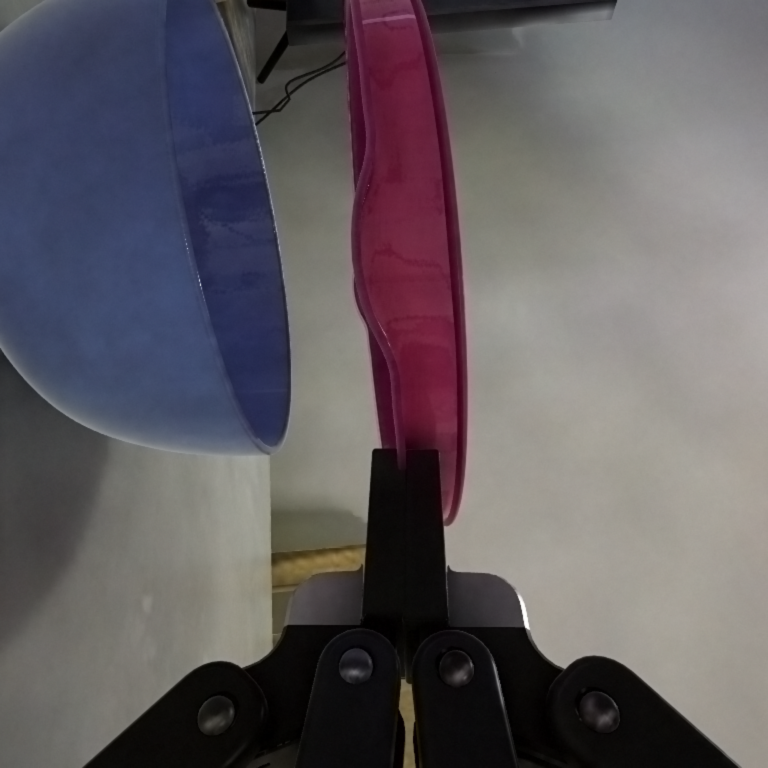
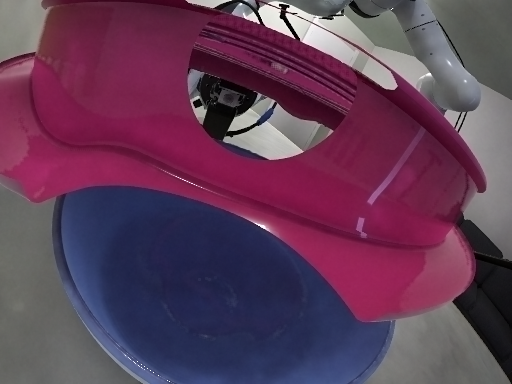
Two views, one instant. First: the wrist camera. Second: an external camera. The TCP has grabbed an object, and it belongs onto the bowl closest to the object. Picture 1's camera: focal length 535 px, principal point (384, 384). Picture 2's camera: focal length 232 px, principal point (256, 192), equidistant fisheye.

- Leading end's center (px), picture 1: (351, 284)
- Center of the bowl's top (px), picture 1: (250, 234)
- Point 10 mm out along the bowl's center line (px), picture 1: (280, 231)
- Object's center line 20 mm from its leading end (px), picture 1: (411, 278)
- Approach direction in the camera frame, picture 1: [-0.99, 0.13, -0.03]
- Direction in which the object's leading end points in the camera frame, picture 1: [-0.99, 0.10, -0.04]
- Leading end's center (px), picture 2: (252, 116)
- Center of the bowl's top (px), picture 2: (256, 210)
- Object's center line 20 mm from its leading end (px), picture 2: (272, 72)
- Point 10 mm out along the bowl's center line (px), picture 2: (267, 191)
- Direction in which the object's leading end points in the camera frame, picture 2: [-0.40, 0.81, 0.43]
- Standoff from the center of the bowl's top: 31.8 mm
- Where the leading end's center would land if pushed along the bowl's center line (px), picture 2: (223, 180)
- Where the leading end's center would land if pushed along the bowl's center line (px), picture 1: (256, 296)
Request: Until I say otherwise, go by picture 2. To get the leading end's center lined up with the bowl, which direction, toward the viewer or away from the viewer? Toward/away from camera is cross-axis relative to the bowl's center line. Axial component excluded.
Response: Toward
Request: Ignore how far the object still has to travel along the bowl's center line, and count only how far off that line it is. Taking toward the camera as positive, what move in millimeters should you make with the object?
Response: 11.9 mm
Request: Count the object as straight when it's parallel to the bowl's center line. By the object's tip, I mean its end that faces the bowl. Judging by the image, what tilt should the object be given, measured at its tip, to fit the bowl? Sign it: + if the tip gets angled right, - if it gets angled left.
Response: -1.6°
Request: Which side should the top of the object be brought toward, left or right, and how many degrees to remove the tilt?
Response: Right, 1.6°
